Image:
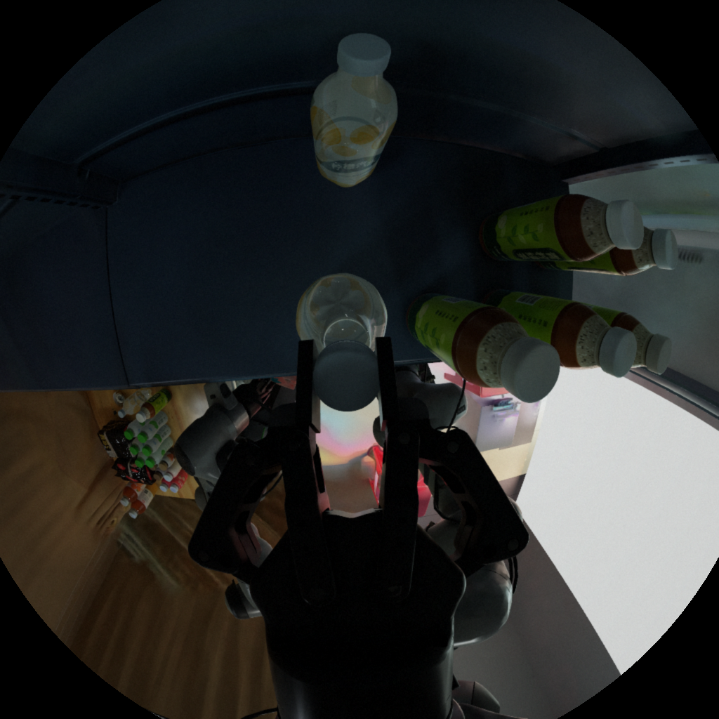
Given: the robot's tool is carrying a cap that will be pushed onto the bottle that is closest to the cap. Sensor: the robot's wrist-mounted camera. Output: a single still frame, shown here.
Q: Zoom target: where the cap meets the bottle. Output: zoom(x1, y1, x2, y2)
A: zoom(300, 280, 470, 450)
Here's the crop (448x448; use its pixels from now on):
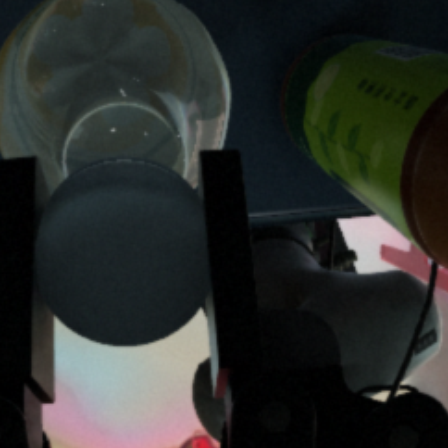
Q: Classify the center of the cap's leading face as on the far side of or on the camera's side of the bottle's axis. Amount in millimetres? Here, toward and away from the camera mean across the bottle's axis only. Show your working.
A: Leading end at (125, 237), bottle at (122, 163)
Gap along the axis ≈ 9.7 mm
Pushed straight on, it lands at (122, 219)
Its miss has a component of 55.9 px away from the camera
Scale that way ≈ 5.11 px/mm
Offset = 55.9 / 5.11 = 10.9 mm
=> 10.9 mm to the far side
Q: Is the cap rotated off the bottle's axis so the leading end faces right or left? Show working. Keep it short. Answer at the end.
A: Leading end at (125, 237)
10 mm back along its center line: (124, 257)
If it were straight, that would be at (127, 257)
The difference has a component of 3.3 px left
At about 6.07 px/mm, that's 3.3 / 6.07 = 0.5 mm
Its tail end leans asin(0.5 / 10) = 3° that way, so its leading end points right
=> right
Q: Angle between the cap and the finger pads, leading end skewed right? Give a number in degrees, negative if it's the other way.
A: -1
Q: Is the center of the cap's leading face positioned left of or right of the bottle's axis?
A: left
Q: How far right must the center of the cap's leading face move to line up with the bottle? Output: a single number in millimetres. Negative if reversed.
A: 1.7
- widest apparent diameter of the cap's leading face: 168 px
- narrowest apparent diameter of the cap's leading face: 158 px
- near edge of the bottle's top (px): (112, 97)
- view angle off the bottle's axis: 15 degrees
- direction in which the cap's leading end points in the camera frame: [-0.03, -0.30, 0.95]
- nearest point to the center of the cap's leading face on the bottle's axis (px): (125, 176)
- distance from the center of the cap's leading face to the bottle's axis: 11.1 mm
